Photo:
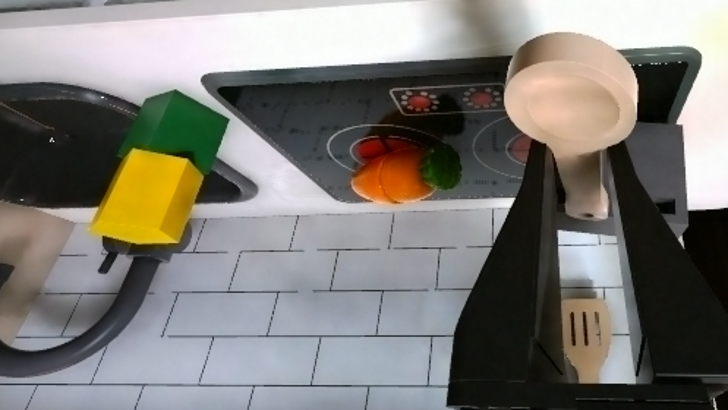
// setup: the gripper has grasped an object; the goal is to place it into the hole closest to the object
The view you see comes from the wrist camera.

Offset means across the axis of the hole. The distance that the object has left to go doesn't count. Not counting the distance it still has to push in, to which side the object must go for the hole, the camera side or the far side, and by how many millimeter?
To the far side, 11.4 mm.

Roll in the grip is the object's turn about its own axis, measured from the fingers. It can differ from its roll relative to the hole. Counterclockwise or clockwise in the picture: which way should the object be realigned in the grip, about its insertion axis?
counterclockwise

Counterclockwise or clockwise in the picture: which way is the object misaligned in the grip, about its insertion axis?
clockwise

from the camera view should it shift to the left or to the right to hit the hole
to the left

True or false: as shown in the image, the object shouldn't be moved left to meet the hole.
False

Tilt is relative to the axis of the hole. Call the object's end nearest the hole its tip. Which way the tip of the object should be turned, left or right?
It should be turned to the left.

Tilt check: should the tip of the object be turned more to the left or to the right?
left

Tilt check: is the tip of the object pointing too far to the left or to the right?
right

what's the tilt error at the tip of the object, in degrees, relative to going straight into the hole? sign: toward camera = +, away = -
-6°

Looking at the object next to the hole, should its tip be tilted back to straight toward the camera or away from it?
Its tip should be tilted back toward the camera.

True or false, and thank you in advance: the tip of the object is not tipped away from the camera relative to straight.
False
